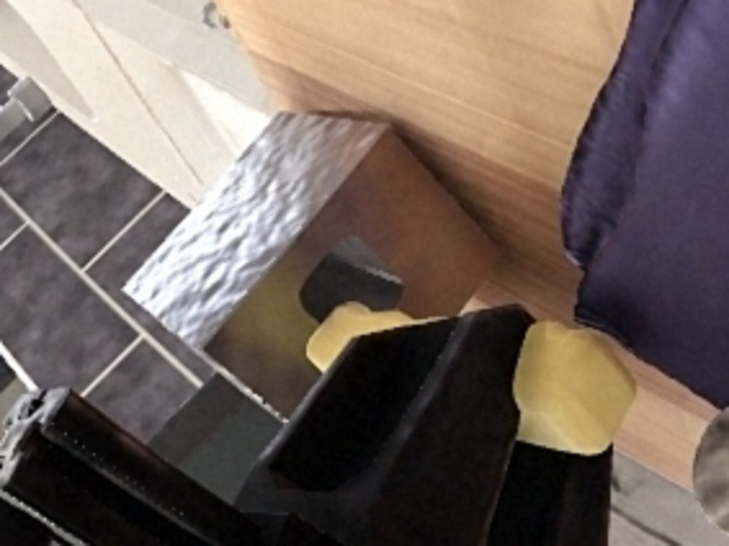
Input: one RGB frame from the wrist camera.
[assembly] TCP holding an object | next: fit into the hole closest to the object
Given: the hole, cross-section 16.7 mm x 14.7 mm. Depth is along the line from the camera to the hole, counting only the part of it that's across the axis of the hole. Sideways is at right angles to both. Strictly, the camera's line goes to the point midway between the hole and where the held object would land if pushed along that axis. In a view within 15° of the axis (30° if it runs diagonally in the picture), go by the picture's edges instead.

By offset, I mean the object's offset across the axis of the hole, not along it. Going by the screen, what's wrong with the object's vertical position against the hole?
It's low
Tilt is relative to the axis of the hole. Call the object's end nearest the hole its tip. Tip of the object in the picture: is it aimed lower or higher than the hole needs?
lower
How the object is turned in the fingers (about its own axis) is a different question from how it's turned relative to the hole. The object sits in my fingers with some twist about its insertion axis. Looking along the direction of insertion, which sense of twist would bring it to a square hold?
Counterclockwise
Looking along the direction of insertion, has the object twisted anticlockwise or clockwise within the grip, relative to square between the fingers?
clockwise
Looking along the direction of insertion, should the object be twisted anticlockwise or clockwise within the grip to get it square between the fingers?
anticlockwise
